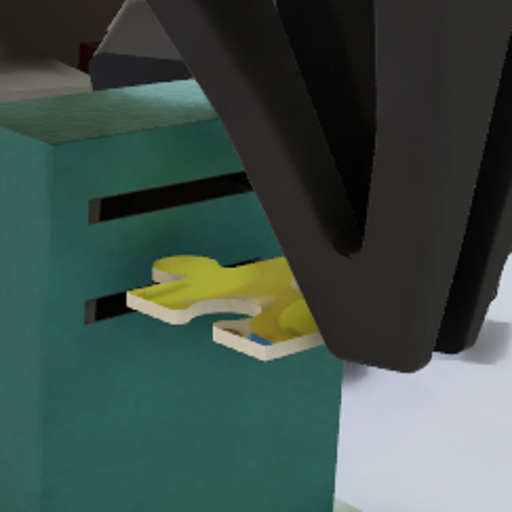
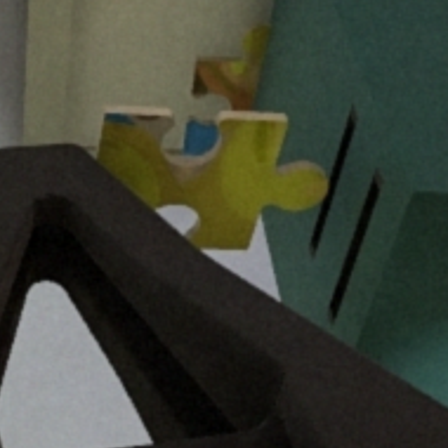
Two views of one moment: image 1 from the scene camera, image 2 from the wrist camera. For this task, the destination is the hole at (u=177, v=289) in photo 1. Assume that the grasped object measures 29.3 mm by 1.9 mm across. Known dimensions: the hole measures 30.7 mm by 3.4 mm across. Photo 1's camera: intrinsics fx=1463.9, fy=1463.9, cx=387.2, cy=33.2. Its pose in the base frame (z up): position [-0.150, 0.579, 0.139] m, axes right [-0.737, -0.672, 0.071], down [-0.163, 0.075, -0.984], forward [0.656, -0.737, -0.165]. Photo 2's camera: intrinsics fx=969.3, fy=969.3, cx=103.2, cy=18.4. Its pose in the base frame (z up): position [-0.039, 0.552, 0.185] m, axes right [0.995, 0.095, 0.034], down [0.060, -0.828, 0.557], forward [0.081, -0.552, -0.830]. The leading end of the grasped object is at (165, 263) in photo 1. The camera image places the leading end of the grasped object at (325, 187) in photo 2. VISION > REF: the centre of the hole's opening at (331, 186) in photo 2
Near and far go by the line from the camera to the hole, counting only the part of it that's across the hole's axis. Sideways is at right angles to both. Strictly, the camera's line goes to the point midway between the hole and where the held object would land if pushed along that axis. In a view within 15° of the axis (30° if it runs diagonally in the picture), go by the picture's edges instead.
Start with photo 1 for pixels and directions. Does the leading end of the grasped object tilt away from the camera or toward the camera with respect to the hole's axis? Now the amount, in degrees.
Away, 4°

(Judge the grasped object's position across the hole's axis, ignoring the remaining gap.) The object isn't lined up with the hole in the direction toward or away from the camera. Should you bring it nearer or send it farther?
Farther

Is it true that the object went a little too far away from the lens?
No

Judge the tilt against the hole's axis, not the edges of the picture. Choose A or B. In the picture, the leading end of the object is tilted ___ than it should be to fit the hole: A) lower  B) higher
A

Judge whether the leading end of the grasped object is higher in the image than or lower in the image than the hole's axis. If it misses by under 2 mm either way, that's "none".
Higher

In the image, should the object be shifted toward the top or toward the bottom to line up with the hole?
Toward the bottom
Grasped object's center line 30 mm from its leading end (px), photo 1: (301, 312)
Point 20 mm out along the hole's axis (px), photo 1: (265, 327)
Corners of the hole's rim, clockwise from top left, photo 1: (96, 299), (251, 260), (249, 280), (95, 321)
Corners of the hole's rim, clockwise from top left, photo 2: (350, 113), (355, 126), (315, 254), (311, 240)
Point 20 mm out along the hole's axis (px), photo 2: (219, 181)
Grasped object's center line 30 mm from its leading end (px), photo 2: (149, 180)
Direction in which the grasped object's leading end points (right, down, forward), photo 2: [0.99, 0.06, 0.15]
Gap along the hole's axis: 0.4 cm
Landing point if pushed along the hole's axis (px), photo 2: (348, 188)
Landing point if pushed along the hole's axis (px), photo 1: (149, 257)
